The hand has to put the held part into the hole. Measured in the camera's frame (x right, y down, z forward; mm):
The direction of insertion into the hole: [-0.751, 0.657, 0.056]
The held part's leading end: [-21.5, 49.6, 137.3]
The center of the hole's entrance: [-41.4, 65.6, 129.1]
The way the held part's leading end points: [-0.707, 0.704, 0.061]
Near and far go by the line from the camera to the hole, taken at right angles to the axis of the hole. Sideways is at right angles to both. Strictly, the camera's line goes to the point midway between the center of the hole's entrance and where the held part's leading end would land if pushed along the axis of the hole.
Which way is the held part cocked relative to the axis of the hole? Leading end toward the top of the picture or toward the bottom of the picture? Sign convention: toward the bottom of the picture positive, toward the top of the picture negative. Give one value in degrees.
3.6
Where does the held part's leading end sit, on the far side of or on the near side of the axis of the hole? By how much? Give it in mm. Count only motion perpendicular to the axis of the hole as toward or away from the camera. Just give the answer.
far side, 10 mm
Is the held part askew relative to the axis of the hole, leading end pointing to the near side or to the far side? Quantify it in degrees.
far side, 0.9 degrees
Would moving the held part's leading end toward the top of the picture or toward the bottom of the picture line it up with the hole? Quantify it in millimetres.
down, 1 mm
